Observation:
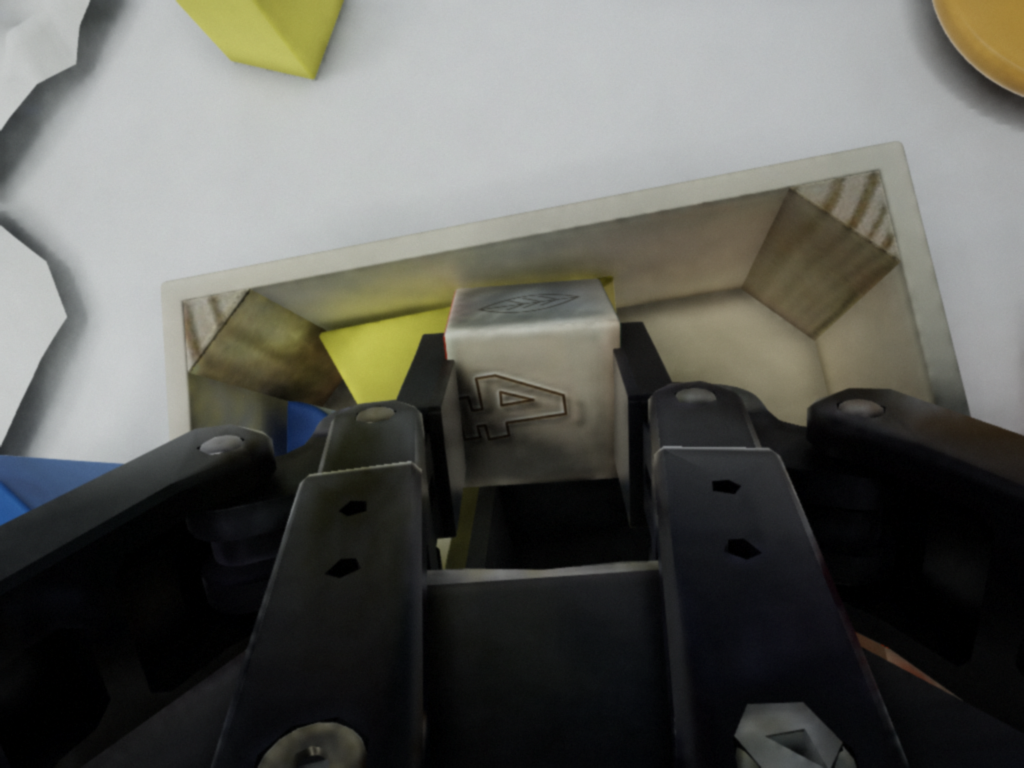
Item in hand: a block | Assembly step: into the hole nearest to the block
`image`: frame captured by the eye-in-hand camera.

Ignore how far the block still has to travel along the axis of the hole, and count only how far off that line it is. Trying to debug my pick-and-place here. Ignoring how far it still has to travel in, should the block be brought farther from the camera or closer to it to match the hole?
Closer
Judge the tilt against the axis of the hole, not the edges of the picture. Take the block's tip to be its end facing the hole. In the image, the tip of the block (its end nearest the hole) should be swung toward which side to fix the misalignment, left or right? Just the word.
right
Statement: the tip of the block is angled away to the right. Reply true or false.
false
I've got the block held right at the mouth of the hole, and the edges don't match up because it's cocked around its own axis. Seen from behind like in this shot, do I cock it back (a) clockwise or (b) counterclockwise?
a
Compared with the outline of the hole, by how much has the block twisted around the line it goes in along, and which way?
Anticlockwise, 4°.
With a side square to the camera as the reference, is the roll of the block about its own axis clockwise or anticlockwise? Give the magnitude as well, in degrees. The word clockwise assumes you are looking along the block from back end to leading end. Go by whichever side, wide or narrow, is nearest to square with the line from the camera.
Anticlockwise, 1°
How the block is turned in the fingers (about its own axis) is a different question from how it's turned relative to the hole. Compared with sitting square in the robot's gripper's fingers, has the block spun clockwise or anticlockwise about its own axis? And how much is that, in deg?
Anticlockwise, 1°
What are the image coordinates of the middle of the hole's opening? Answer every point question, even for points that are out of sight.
(576, 514)
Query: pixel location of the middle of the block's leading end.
(537, 447)
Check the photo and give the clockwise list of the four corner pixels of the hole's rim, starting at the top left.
(496, 481), (654, 454), (681, 558), (481, 588)
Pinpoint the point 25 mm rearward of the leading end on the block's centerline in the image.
(530, 327)
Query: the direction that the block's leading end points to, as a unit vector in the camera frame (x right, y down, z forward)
[0.07, 0.93, 0.37]
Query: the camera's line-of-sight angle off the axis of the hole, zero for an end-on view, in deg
56°
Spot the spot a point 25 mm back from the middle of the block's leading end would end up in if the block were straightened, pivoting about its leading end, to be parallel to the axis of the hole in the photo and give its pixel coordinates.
(509, 330)
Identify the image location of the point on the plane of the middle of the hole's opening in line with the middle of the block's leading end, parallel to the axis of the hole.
(544, 475)
